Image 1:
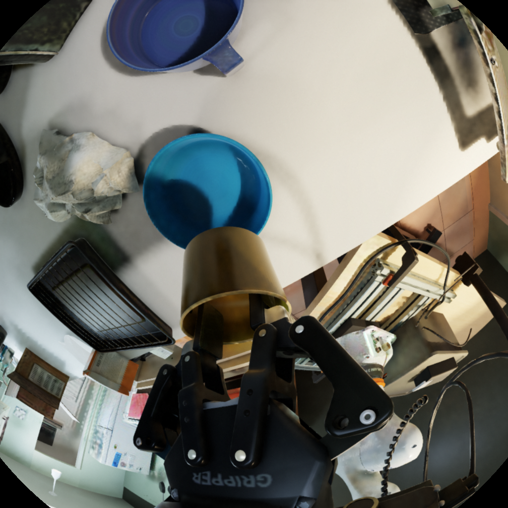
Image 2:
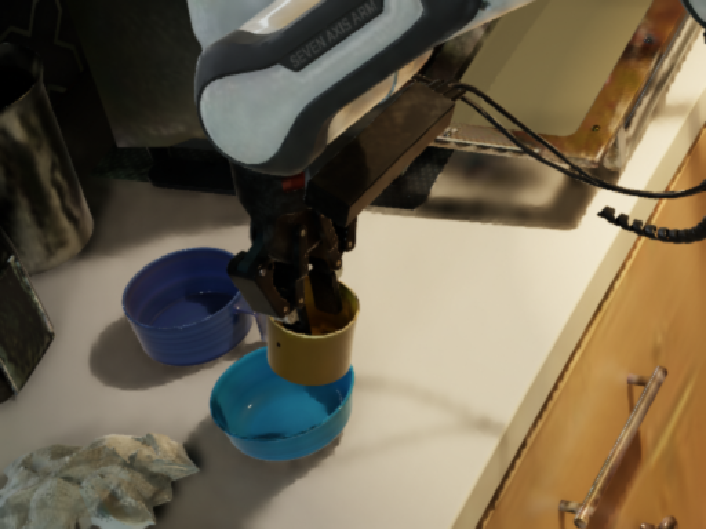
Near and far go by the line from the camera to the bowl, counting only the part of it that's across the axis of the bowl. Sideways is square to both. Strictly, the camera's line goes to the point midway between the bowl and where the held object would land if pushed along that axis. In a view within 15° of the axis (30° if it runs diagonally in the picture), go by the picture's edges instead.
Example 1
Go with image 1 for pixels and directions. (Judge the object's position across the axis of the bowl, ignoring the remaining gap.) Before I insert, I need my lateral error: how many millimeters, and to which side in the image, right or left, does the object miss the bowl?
31.2 mm, right

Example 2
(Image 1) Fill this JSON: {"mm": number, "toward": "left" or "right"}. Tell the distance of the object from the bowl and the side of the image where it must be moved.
{"mm": 31.2, "toward": "left"}

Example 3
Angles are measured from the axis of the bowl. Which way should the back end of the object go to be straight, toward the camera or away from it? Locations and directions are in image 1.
Toward the camera, by 4.4°.

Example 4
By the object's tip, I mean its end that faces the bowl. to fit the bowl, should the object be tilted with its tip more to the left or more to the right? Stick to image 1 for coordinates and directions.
right

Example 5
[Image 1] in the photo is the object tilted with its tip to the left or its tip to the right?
left

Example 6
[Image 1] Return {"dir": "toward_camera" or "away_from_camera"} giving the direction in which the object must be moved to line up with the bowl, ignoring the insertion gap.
{"dir": "toward_camera"}

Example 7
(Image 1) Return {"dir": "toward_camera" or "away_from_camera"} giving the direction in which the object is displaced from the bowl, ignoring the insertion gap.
{"dir": "away_from_camera"}
